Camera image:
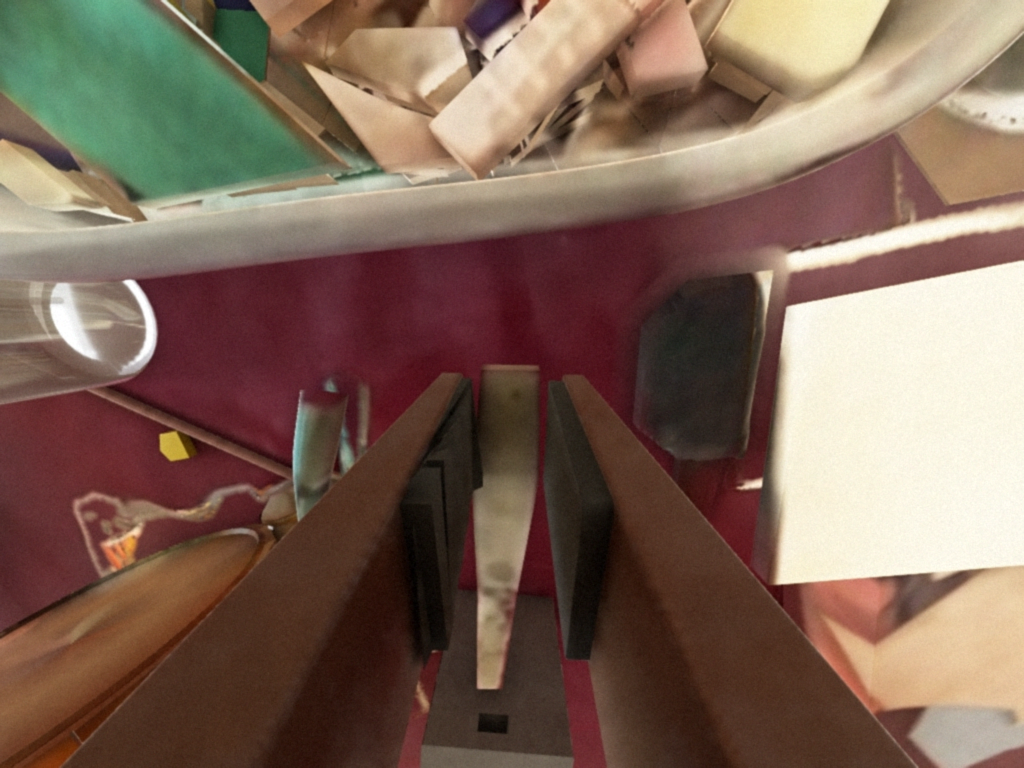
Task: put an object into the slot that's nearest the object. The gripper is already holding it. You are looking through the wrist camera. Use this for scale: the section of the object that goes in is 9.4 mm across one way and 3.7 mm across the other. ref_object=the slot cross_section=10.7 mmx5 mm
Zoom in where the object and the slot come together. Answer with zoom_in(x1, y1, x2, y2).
zoom_in(410, 598, 580, 768)
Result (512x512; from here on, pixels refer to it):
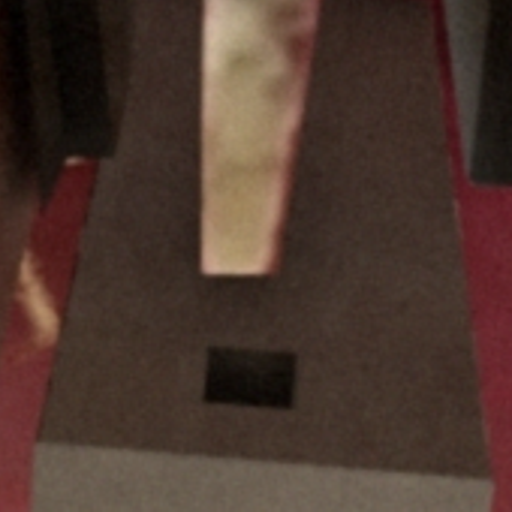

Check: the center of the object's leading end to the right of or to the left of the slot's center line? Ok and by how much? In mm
2.7 mm left

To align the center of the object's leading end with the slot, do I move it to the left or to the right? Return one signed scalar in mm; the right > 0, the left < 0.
+2.7

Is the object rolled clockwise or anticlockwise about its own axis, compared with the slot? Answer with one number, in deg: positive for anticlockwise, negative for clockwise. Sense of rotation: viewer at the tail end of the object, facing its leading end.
+2

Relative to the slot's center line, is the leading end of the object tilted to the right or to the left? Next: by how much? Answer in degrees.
1° right

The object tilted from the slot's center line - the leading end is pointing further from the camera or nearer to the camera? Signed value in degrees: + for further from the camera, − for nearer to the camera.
+8

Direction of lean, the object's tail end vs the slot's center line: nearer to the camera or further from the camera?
Nearer
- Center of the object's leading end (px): (240, 253)
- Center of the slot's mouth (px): (251, 377)
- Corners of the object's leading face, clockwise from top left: (204, 232), (279, 234), (278, 275), (201, 272)
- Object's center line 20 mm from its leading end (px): (247, 145)
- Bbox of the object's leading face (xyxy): [201, 232, 279, 275]
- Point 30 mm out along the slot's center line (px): (272, 177)

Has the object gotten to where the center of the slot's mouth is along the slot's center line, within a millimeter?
No
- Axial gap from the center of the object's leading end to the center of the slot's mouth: 14.4 mm
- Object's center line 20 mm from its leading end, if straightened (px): (254, 117)
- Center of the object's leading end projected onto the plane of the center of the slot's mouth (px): (231, 345)
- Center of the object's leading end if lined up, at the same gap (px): (261, 284)
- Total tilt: 8°
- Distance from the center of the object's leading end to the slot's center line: 3.8 mm
